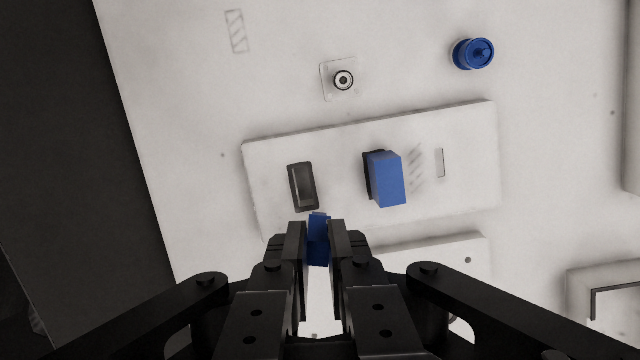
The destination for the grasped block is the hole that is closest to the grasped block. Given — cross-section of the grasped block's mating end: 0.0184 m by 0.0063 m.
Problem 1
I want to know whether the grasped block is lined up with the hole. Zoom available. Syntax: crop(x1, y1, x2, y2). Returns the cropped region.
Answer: crop(250, 120, 410, 280)
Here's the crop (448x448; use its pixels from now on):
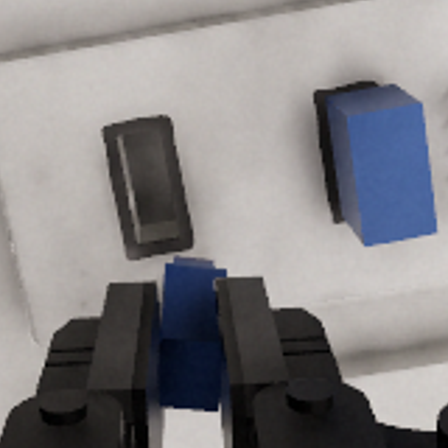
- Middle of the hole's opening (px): (148, 188)
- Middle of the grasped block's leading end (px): (187, 314)
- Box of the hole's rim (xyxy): [115, 128, 180, 246]
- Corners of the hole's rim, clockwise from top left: (115, 136), (160, 128), (180, 238), (136, 246)
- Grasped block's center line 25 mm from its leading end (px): (189, 370)
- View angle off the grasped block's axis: 17.6°
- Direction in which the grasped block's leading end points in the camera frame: [-0.02, -0.18, 0.98]
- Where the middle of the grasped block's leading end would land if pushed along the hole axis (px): (186, 275)
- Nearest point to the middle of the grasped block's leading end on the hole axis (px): (145, 219)

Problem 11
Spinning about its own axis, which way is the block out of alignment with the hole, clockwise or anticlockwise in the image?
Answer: It's out clockwise.

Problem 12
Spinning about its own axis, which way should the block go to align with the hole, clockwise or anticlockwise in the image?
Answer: It should go anticlockwise.

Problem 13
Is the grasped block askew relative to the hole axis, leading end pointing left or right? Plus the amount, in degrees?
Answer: Left, 0.1°

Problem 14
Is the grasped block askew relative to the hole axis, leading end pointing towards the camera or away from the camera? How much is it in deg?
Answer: Away, 5.1°

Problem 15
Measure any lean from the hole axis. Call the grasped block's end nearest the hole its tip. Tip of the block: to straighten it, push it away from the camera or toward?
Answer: Toward

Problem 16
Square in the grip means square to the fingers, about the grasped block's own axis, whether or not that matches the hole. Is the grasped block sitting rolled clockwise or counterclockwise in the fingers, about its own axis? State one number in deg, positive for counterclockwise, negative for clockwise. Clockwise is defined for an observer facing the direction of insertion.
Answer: -8.9

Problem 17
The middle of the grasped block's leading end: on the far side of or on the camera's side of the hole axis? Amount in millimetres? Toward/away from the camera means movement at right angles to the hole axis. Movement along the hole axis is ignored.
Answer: Far side, 15.3 mm

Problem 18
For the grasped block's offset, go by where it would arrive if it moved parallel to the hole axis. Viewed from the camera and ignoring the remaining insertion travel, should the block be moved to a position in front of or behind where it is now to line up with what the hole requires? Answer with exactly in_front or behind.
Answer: in_front
